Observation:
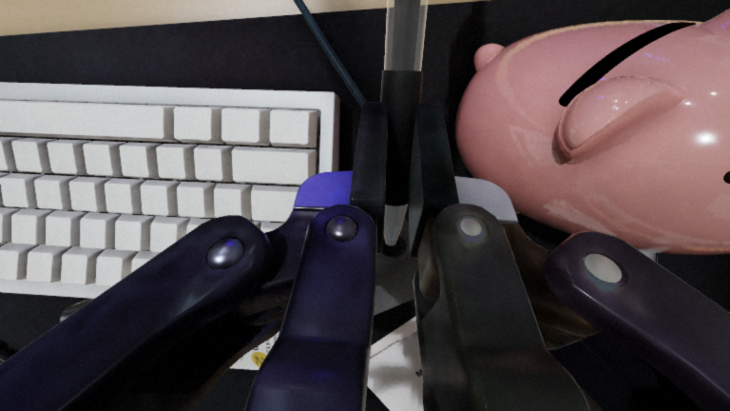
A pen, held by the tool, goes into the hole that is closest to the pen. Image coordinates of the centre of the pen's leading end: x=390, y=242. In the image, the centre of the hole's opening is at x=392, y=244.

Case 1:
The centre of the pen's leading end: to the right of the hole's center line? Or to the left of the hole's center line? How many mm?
0.6 mm left

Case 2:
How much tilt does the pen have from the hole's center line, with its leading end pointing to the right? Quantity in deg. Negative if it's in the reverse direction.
3

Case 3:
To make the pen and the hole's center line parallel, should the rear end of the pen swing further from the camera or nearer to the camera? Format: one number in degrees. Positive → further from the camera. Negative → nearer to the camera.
-18

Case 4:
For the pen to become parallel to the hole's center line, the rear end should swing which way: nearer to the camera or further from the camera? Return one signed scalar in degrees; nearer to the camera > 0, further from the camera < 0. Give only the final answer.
18

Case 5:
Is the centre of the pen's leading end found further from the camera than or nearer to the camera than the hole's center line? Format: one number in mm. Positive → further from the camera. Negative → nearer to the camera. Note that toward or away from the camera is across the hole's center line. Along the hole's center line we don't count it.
-3.5

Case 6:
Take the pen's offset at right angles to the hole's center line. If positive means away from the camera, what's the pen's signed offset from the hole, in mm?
-3.5 mm

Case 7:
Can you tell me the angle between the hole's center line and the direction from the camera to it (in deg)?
38

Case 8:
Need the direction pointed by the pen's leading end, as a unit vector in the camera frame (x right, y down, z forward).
[-0.02, 0.90, 0.44]

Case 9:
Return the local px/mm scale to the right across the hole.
2.7

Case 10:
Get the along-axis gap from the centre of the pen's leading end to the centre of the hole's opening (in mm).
5.5

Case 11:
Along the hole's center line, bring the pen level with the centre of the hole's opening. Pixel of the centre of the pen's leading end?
x=389, y=252

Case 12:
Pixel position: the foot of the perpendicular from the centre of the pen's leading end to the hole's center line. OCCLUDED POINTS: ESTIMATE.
x=393, y=235
